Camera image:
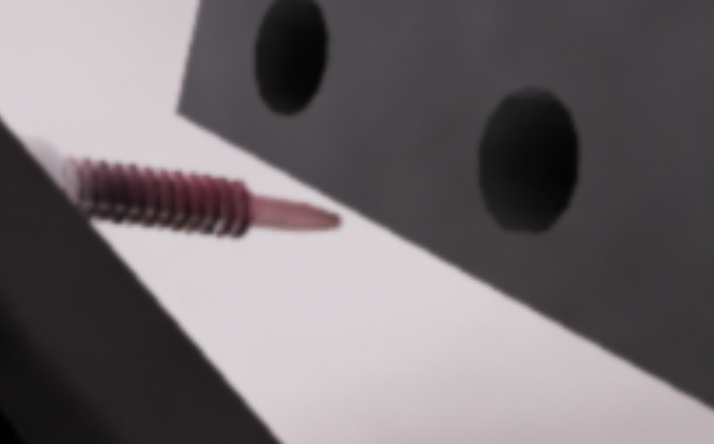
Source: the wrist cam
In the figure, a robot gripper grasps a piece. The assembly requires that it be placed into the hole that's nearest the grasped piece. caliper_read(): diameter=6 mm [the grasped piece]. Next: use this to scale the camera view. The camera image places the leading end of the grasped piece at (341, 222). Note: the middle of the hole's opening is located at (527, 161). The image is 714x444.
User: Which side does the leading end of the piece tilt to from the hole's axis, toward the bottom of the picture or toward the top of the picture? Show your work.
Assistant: Leading end at (341, 222)
10 mm back along its center line: (215, 206)
If it were straight, that would be at (215, 215)
The difference has a component of 8.9 px toward the top of the picture
At about 15.48 px/mm, that's 8.9 / 15.48 = 0.6 mm
Its rear end leans asin(0.6 / 10) = 3° that way, so its leading end points toward the bottom of the picture
Final answer: down
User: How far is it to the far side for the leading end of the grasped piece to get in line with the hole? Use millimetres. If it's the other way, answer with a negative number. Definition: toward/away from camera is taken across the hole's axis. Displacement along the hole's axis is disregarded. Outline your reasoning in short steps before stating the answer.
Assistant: Leading end at (341, 222), hole at (527, 161)
Gap along the axis ≈ 15.3 mm
Pushed straight in, it lands at (518, 233)
Its miss has a component of 4.4 px to the far side
Scale that way ≈ 9.56 px/mm
Offset = 4.4 / 9.56 = 0.5 mm
Final answer: -0.5
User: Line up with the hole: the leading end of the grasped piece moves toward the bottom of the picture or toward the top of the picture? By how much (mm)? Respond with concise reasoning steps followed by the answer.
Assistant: Leading end at (341, 222), hole at (527, 161)
Gap along the axis ≈ 15.3 mm
Pushed straight in, it lands at (518, 233)
Its miss has a component of 71.7 px toward the bottom of the picture
Scale that way ≈ 14.22 px/mm
Offset = 71.7 / 14.22 = 5.0 mm
Final answer: up, 5.0 mm
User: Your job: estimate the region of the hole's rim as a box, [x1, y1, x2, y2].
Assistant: [478, 87, 578, 236]
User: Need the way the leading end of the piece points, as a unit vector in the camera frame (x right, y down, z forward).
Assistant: [0.87, 0.13, 0.47]
